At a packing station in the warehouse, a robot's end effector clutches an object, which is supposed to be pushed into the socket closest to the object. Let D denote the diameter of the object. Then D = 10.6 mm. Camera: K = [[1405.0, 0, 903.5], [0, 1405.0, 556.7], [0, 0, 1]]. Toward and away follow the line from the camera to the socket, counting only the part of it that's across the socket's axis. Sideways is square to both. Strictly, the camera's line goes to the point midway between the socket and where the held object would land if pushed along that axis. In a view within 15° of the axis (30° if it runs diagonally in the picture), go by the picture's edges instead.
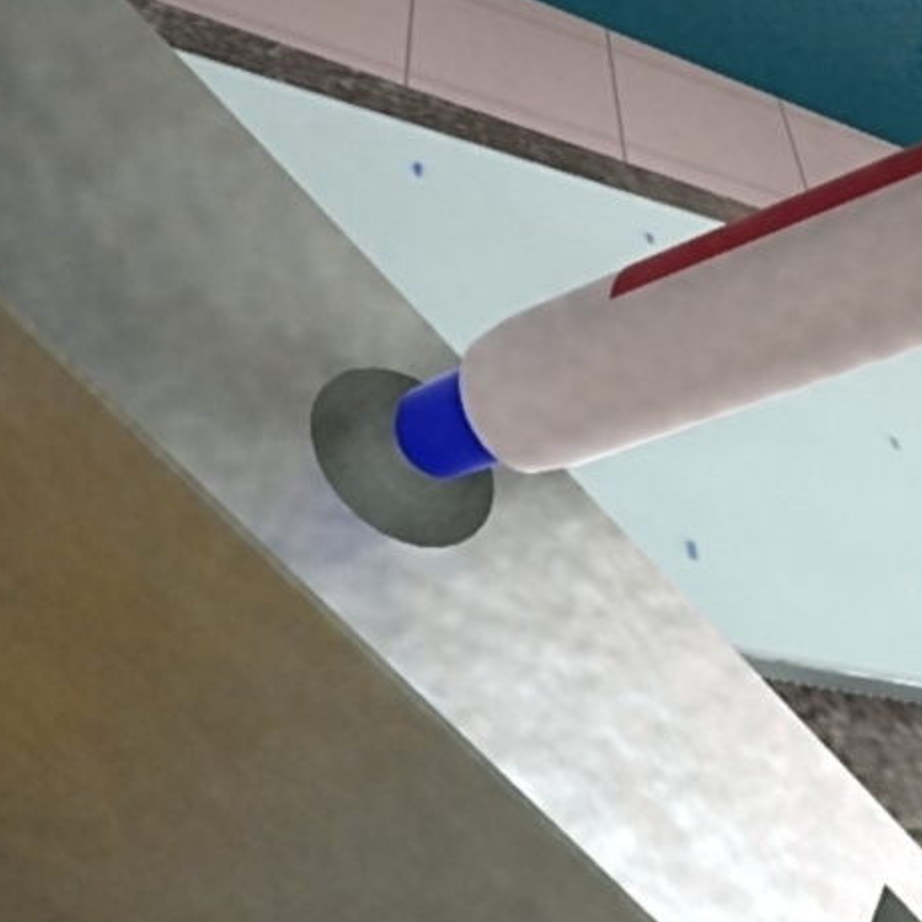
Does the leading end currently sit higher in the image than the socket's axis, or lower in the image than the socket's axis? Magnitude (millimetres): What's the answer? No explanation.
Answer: higher, 0.2 mm
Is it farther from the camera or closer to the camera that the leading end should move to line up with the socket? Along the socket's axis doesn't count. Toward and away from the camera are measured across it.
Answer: closer
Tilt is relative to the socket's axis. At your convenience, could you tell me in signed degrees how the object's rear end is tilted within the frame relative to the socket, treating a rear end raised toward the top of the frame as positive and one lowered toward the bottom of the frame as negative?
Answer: -13.6°
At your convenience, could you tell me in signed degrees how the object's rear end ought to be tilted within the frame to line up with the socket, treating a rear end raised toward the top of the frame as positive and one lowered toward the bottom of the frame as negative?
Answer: +13.6°
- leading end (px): (426, 436)
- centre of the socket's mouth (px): (406, 456)
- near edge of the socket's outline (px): (346, 506)
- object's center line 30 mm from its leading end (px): (776, 302)
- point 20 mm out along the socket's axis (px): (585, 307)
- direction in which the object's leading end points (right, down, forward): [-0.86, 0.23, 0.46]
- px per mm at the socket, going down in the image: 15.0
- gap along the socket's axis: 1.1 mm
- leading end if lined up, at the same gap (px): (415, 449)
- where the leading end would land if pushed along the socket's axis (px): (417, 443)
